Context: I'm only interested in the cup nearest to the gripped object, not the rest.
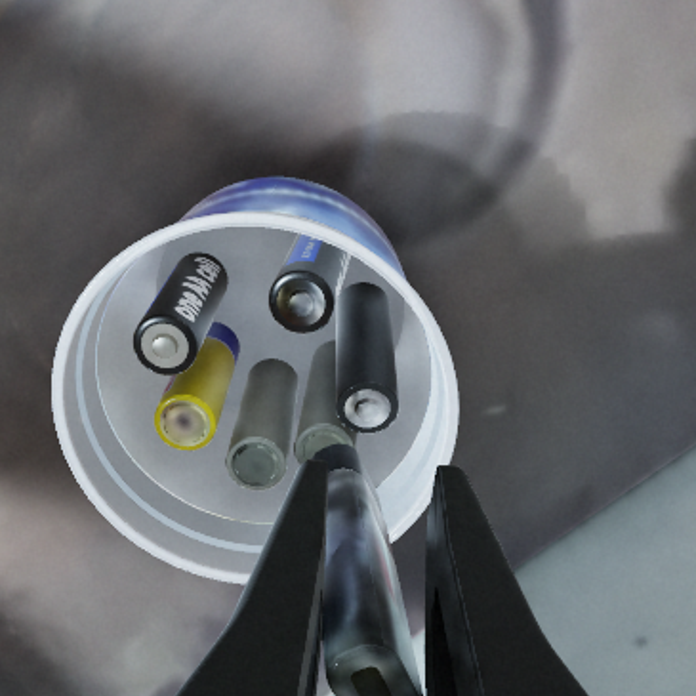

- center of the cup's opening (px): (255, 418)
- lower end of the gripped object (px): (344, 483)
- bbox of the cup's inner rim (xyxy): [63, 228, 446, 576]
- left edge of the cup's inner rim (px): (62, 392)
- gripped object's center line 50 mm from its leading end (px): (372, 665)
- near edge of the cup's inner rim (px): (276, 228)
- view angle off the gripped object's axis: 28.6°
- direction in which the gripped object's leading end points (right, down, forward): [-0.08, -0.48, 0.88]
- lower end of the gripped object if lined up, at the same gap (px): (239, 489)
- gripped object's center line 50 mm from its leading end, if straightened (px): (338, 667)
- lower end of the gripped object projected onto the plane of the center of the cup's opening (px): (347, 412)
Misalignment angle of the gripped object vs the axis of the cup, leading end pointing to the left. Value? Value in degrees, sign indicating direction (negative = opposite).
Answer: 5.0
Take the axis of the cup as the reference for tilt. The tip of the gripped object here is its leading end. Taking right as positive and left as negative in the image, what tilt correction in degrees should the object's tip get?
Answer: 5.0°
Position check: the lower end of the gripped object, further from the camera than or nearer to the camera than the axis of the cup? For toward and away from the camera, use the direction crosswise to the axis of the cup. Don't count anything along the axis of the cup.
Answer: nearer
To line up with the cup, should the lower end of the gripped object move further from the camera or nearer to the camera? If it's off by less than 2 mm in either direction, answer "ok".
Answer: further
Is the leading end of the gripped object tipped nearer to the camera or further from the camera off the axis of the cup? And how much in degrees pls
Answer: further, 1.1°
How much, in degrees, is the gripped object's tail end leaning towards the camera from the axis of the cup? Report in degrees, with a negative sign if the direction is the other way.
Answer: 1.1
